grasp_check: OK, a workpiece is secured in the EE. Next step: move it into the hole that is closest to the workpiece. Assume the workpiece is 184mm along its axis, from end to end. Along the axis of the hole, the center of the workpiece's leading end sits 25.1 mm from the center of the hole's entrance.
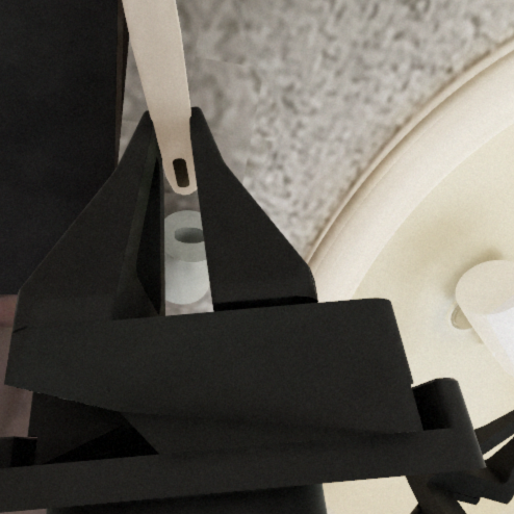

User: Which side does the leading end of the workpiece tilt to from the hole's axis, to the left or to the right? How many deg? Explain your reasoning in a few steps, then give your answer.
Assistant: Leading end at (186, 191)
50 mm back along its center line: (168, 99)
If it were straight, that would be at (204, 83)
The difference has a component of 31.4 px to the left
At about 3.35 px/mm, that's 31.4 / 3.35 = 9.4 mm
Its tail end leans asin(9.4 / 50) = 11° that way, so its leading end points to the right
So: 11° right
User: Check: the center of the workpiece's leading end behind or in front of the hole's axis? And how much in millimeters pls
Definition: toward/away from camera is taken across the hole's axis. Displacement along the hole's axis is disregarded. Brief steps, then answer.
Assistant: Leading end at (186, 191), hole at (190, 235)
Gap along the axis ≈ 25.1 mm
Pushed straight in, it lands at (179, 229)
Its miss has a component of 3.4 px away from the viewer
Scale that way ≈ 1.85 px/mm
Offset = 3.4 / 1.85 = 1.8 mm
So: 1.8 mm behind
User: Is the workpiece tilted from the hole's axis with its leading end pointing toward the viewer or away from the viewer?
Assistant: Away
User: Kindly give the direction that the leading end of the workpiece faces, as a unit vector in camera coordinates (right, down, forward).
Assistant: [0.04, 0.51, 0.86]
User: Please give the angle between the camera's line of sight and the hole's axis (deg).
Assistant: 37
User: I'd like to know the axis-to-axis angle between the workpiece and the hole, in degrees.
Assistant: 15
